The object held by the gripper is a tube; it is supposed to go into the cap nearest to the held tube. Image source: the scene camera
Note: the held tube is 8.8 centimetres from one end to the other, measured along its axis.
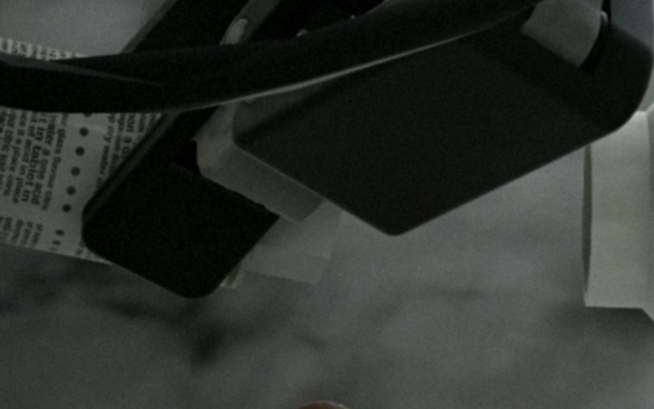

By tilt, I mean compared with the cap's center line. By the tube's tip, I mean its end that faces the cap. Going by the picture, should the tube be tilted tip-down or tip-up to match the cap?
tip-up
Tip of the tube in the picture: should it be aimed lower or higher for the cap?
higher
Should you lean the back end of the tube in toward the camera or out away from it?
away
